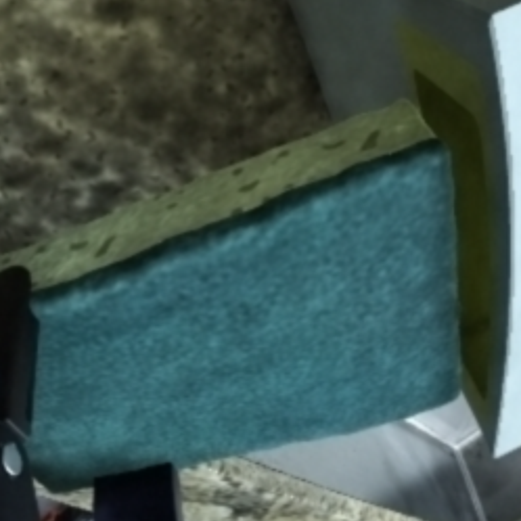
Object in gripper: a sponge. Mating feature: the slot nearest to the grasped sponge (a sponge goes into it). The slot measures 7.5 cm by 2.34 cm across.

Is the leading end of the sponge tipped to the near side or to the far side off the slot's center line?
Near side

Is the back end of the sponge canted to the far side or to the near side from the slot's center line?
Far side

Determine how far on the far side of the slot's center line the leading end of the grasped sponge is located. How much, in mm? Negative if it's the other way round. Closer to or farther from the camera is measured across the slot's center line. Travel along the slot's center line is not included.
+3

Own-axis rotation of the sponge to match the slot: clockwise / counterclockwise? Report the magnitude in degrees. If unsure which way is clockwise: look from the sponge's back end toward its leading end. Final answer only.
0°
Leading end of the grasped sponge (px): [450, 265]
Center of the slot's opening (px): [462, 257]
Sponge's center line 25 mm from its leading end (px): [338, 305]
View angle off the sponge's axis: 78°
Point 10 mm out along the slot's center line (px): [419, 277]
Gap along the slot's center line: 2 mm
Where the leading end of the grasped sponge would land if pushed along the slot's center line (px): [459, 261]
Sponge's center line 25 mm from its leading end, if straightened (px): [341, 314]
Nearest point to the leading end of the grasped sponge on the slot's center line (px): [453, 261]
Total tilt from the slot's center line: 6°
